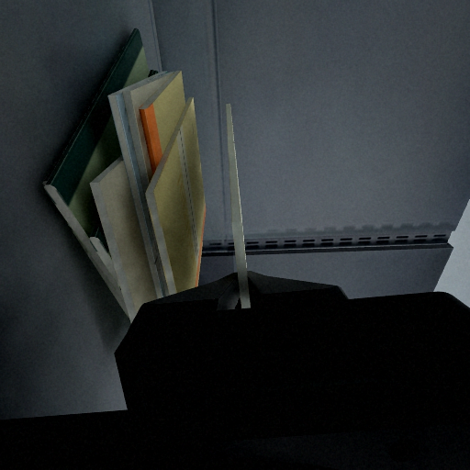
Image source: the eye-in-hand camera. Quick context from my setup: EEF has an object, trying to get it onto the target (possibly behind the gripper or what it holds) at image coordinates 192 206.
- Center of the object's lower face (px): (236,222)
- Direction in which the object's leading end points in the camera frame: [-1.00, 0.09, 0.03]

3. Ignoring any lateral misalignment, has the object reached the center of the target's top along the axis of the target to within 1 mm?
No
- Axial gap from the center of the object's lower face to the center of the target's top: 28.6 mm
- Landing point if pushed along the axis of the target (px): (190,223)
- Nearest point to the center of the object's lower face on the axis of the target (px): (235,205)

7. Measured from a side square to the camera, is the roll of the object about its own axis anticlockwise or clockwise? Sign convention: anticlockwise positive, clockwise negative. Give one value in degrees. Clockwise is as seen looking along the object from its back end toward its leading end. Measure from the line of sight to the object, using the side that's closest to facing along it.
35

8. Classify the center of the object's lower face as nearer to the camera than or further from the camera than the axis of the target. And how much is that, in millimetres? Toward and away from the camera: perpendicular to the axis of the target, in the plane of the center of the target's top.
Hard to tell from this view: somewhere between 24.0 mm nearer and 5.0 mm nearer. I'd look again from closer, or from another side.

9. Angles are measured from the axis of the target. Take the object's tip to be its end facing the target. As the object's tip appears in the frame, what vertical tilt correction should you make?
Tip tilted up

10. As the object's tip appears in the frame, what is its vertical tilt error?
Tip tilted down
